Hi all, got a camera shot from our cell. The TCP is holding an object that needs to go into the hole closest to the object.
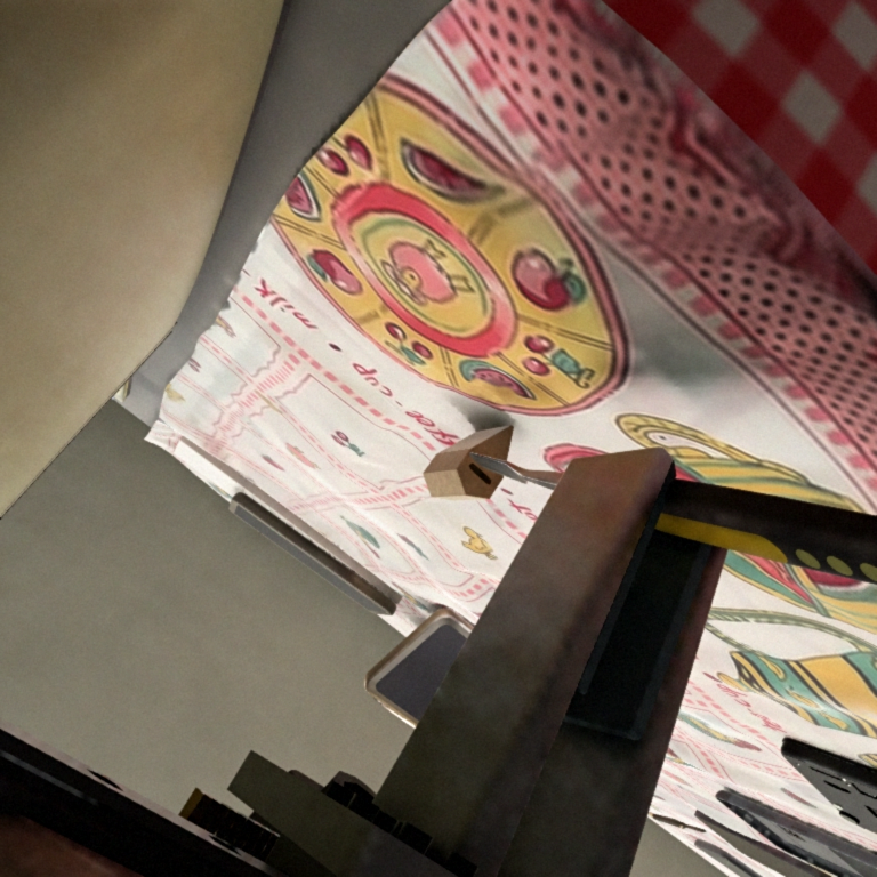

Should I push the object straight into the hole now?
No. Swing the object's rear end 9° up in the image, pivoting on its leading end. Shift the object 4.0 mm down in the image and 4.1 mm away from the camera. Then guide it straight in.
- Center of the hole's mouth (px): [480, 473]
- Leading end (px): [474, 460]
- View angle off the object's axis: 29°
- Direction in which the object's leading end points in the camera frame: [-0.43, -0.07, 0.90]
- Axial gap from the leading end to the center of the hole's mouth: 5.0 mm
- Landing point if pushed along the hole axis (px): [466, 461]
